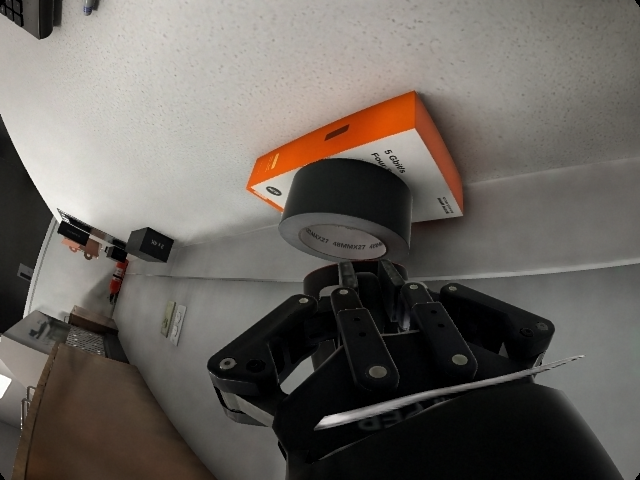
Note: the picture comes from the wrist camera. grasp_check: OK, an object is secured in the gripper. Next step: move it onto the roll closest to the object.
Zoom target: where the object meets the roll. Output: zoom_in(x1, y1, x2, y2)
zoom_in(210, 90, 510, 390)
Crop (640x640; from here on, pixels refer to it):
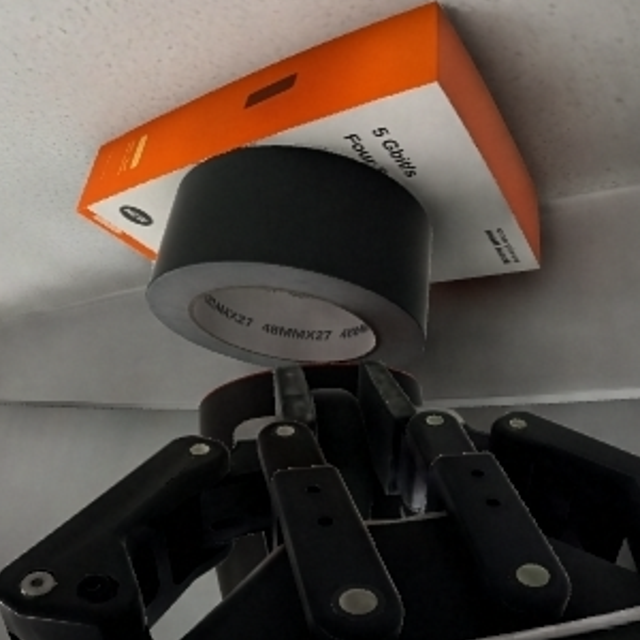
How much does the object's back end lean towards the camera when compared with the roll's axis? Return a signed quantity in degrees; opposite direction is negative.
5
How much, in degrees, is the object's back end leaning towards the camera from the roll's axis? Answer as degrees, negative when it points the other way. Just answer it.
5
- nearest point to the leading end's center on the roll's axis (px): (270,397)
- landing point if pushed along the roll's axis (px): (321,335)
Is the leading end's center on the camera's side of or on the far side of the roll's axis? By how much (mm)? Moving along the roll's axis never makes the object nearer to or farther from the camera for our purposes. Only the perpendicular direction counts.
Hard to tell from this view: somewhere between 7.0 mm to the camera's side and 4.0 mm to the far side. A closer look or another angle would help.
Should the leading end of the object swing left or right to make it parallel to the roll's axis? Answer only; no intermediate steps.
right
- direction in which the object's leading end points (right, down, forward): [-0.04, -0.90, 0.44]
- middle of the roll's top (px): (283,330)
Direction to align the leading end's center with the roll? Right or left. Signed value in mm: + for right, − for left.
-16.1
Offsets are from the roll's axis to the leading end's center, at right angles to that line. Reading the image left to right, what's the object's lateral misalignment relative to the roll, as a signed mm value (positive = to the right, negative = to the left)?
+16.1 mm
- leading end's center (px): (310,403)
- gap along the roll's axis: 29.1 mm
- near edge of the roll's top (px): (288,266)
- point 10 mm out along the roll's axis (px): (279,352)
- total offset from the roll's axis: 16.1 mm
